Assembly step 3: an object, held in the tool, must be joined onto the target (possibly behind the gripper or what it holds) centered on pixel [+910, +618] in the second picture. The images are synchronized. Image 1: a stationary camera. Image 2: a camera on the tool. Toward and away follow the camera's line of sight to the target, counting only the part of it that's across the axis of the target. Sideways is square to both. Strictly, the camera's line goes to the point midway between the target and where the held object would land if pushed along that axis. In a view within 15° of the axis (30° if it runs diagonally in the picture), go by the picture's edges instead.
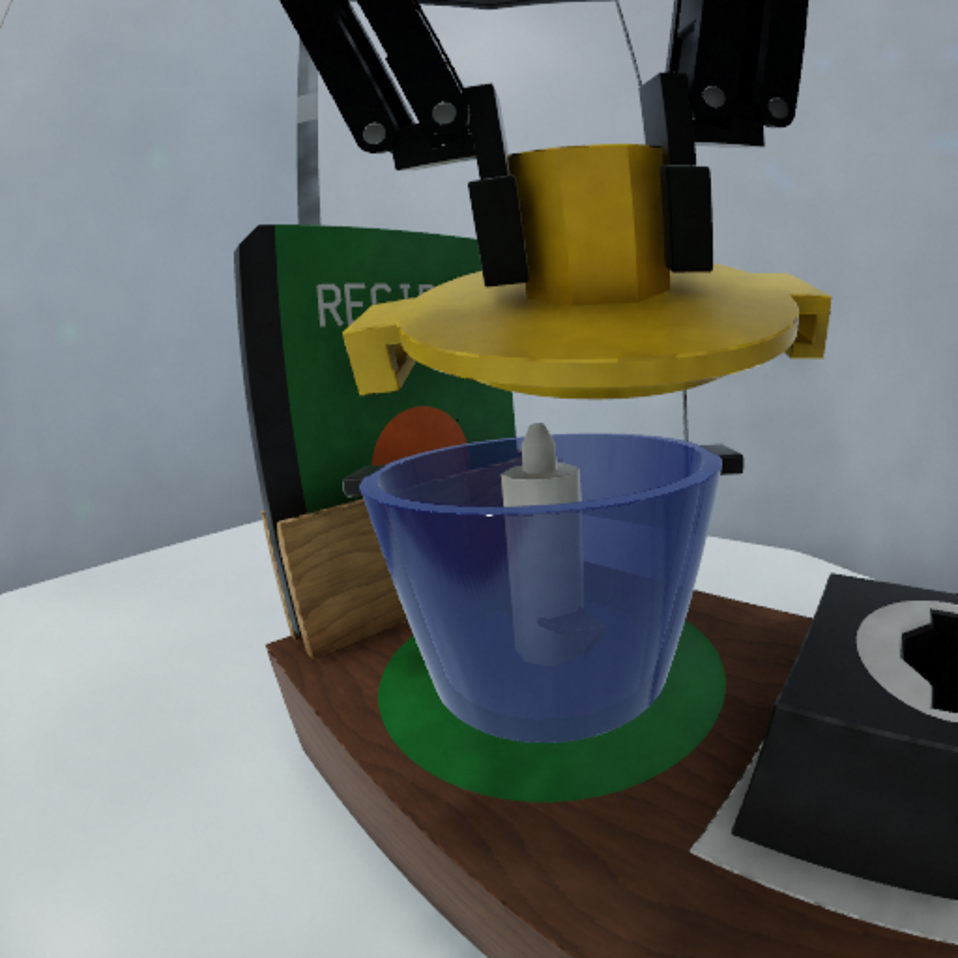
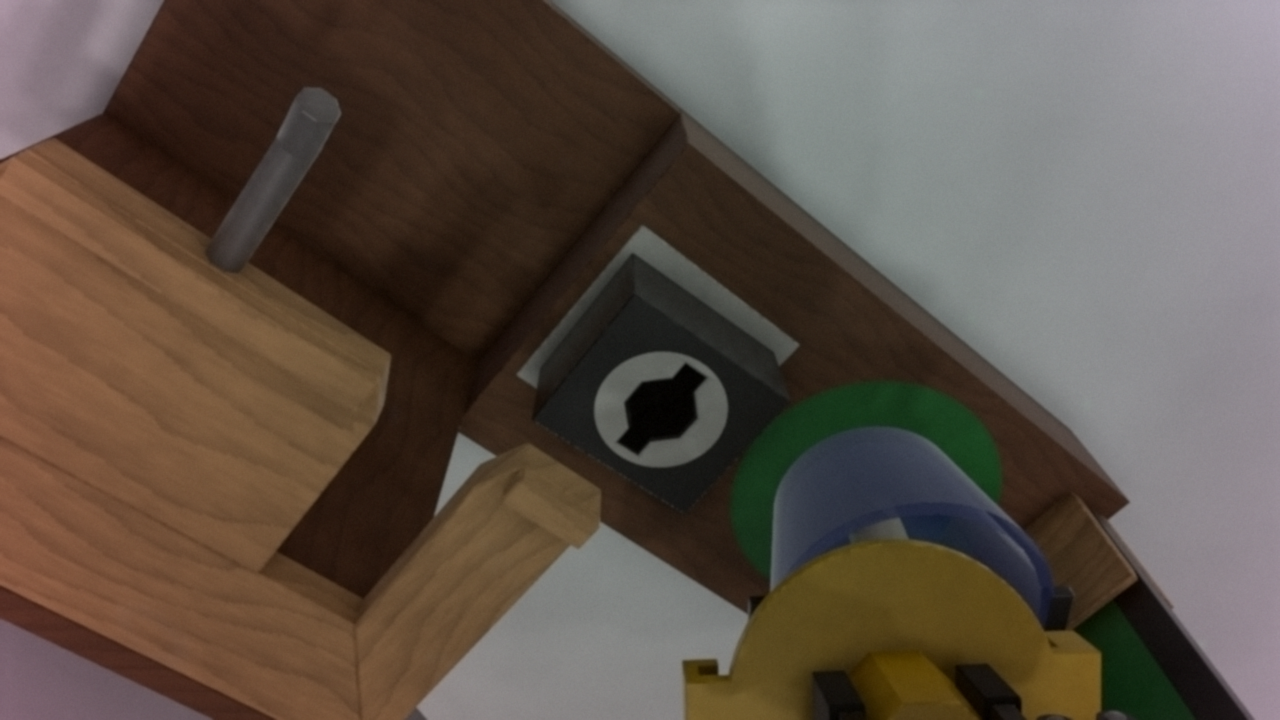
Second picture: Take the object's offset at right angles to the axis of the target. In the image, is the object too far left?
Yes

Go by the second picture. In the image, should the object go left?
No

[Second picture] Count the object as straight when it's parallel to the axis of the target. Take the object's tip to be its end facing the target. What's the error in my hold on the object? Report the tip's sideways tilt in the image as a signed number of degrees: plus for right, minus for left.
-8°

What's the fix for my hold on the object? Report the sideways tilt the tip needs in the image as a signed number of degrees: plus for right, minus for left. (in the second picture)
8°

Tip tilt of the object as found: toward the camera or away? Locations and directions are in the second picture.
As found, the tip is tilted 21° away from the camera.

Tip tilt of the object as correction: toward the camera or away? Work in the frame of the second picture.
As correction, the tip should be tilted 21° toward the camera.
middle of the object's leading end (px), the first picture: (599, 350)
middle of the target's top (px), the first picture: (540, 459)
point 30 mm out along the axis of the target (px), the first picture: (526, 299)
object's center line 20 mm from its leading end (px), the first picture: (592, 242)
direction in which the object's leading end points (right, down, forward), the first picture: [0.15, 0.81, 0.57]
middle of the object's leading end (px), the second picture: (878, 682)
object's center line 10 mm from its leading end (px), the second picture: (891, 702)
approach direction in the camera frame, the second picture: [-0.02, -0.46, 0.89]
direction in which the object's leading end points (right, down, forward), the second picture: [-0.01, -0.08, 1.00]
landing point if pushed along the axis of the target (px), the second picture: (858, 619)
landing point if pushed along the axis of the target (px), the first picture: (606, 455)

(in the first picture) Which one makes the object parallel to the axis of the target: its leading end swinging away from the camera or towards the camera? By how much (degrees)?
23° towards
